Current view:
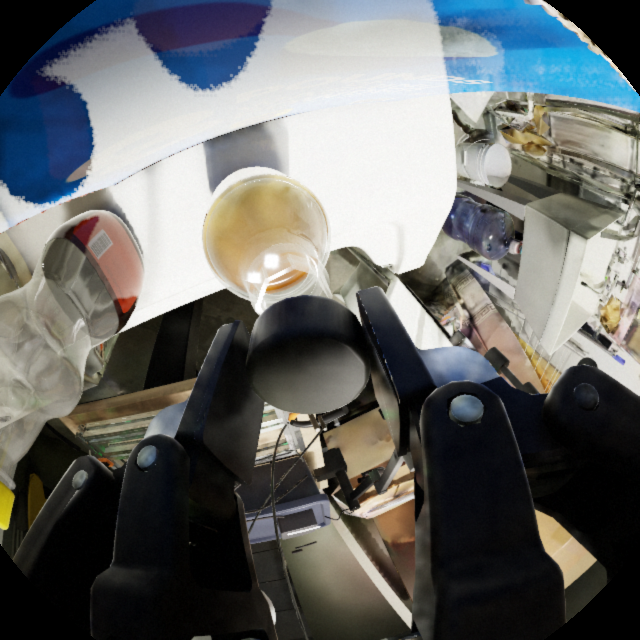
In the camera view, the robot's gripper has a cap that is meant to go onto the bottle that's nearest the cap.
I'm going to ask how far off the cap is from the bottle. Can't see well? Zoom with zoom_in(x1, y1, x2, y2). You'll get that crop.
zoom_in(240, 230, 440, 430)
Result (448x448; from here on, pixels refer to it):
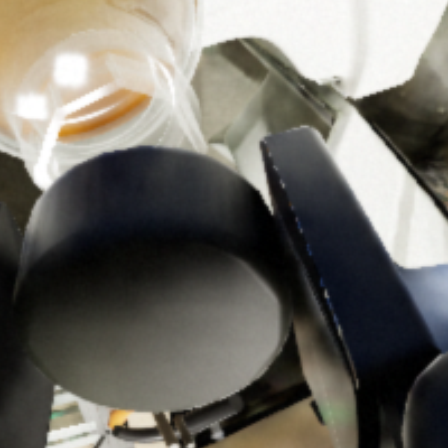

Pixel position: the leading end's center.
[151, 254]

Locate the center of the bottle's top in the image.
[122, 160]

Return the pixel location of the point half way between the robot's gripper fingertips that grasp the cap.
[148, 230]

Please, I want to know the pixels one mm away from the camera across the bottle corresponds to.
6.1

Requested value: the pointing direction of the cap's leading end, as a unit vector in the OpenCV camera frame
[-0.04, -0.58, 0.81]

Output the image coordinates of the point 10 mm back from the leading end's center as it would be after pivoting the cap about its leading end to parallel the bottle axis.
[177, 312]

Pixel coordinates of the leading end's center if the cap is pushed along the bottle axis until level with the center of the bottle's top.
[118, 178]

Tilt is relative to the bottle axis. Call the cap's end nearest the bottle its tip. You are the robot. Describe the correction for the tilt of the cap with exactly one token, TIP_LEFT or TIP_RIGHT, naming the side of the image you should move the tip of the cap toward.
TIP_LEFT

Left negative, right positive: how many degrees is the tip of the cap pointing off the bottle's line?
14°

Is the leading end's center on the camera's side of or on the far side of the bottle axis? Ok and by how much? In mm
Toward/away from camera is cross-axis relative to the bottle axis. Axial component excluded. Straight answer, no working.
Far side, 3 mm

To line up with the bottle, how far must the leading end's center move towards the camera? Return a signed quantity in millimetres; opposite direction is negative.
3
